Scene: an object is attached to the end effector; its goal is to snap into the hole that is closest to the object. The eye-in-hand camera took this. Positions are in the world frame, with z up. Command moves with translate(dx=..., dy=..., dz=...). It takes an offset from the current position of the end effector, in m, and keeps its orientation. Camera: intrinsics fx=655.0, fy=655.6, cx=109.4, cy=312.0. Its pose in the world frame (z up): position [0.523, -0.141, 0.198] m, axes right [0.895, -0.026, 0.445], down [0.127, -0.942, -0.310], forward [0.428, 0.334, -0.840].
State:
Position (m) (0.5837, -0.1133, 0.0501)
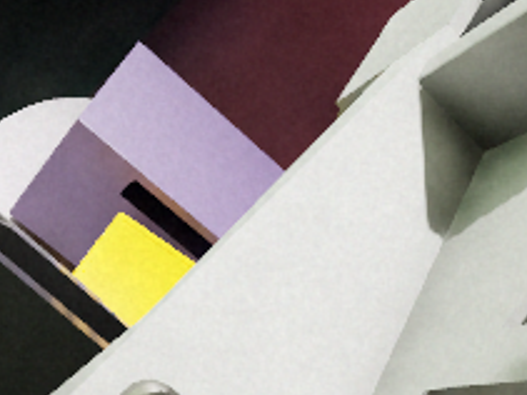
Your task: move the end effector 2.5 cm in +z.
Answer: translate(dx=0.0000, dy=0.0000, dz=0.0250)

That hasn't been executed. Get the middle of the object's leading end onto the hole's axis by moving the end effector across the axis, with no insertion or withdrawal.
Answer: translate(dx=0.0000, dy=0.0000, dz=0.0003)
